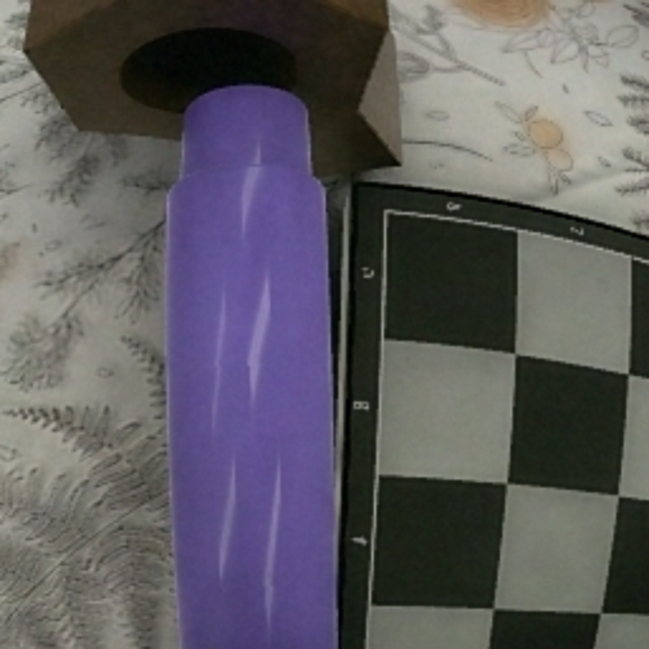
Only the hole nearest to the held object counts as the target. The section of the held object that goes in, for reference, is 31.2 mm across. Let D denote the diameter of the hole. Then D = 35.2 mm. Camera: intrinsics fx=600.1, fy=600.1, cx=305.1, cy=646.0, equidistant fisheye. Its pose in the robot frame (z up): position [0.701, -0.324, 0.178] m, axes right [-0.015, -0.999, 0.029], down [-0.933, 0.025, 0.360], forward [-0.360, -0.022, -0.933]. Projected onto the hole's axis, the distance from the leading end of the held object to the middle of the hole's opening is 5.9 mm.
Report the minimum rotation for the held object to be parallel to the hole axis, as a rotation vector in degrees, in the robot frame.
[0, -1, 0]

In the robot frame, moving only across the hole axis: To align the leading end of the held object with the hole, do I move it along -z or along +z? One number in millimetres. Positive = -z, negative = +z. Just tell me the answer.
-6.9

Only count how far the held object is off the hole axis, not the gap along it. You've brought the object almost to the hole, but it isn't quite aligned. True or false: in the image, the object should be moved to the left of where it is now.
True

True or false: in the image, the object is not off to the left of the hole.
True

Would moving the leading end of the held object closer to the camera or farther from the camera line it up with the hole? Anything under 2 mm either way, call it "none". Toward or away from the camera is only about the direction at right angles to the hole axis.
Closer

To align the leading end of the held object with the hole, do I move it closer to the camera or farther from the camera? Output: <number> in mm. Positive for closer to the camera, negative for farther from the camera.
6.3

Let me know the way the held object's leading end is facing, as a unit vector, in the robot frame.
[1.00, 0.00, -0.01]

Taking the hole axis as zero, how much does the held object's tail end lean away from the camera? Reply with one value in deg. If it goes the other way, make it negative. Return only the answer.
-1

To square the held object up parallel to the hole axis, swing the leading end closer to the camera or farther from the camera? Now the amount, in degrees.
1° closer

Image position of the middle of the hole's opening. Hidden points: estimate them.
(209, 76)

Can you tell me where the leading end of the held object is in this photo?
(246, 111)

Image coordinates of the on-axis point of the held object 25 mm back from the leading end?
(246, 213)

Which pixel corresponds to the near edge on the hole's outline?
(207, 27)

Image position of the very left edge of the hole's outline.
(119, 83)

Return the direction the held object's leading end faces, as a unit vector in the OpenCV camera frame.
[-0.02, -0.94, -0.35]

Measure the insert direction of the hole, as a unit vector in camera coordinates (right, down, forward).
[-0.02, -0.93, -0.36]

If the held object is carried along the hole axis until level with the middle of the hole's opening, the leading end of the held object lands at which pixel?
(246, 89)

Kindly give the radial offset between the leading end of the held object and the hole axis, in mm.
9.7
